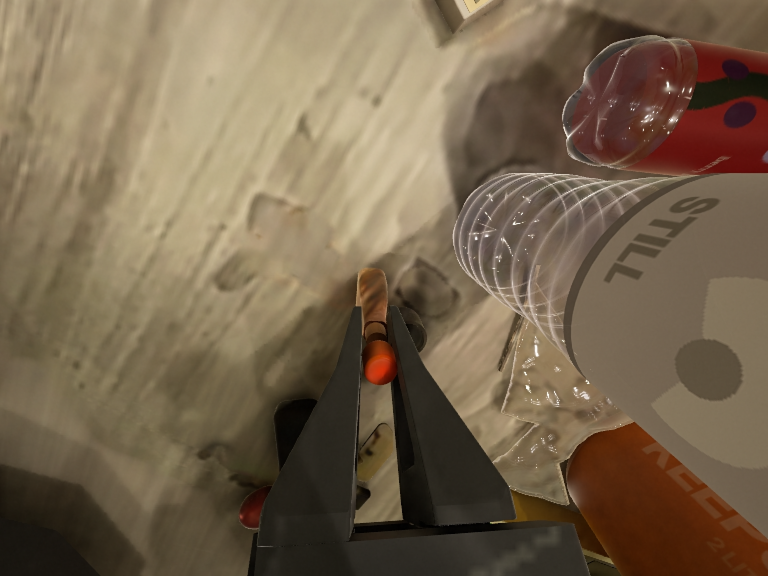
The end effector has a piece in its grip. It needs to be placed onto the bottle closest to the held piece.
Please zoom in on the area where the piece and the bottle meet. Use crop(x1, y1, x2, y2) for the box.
crop(330, 290, 430, 390)
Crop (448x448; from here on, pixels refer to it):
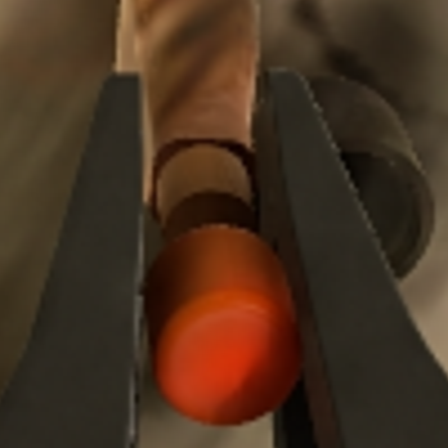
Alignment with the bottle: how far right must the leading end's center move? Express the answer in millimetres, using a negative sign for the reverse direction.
0.4
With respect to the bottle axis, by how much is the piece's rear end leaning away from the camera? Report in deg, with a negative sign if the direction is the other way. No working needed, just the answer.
-6
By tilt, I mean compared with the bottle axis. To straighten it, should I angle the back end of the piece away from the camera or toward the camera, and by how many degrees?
Away from the camera, 6 degrees
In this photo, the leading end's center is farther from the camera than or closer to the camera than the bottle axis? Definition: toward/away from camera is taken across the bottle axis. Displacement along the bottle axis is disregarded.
Closer
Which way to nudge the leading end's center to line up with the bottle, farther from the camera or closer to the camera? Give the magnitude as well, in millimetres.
Farther, 1.8 mm
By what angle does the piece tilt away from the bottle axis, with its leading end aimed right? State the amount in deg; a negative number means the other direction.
-1
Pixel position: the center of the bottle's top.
(210, 233)
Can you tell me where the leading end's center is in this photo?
(214, 287)
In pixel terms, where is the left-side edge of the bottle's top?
(162, 241)
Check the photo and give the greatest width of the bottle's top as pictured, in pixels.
97 px
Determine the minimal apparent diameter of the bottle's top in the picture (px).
84 px
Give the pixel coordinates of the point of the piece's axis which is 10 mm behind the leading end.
(225, 343)
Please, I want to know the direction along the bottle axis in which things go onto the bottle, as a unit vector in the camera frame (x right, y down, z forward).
[-0.10, -0.35, 0.93]
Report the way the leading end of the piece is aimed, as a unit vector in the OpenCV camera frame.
[-0.10, -0.24, 0.96]
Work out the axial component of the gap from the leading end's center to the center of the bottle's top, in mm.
12.1 mm
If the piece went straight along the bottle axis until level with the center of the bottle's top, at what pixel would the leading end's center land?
(203, 217)
